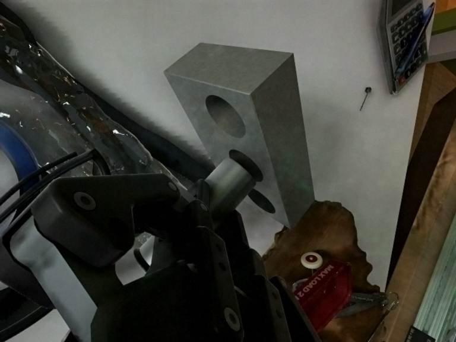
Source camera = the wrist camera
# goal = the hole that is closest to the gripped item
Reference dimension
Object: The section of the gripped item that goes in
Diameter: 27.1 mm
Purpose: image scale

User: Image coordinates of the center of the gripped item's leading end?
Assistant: [241, 170]
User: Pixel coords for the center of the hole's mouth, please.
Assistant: [245, 166]
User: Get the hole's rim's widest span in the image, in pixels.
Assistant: 44 px
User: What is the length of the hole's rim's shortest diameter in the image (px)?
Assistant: 16 px
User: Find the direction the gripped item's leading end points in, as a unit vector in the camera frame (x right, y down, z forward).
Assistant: [0.67, -0.73, 0.14]
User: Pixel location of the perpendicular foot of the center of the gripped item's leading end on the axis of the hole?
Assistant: [241, 170]
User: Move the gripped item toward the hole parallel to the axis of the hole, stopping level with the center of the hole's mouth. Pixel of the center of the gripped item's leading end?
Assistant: [245, 166]
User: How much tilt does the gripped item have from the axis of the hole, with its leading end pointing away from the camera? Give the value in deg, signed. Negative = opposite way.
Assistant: -10
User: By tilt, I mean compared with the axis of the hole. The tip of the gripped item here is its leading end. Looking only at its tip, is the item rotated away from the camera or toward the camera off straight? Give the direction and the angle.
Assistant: Toward the camera, 10°
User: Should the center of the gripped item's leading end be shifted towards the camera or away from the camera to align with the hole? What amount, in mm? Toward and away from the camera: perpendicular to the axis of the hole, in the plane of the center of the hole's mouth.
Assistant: towards, 1.5 mm
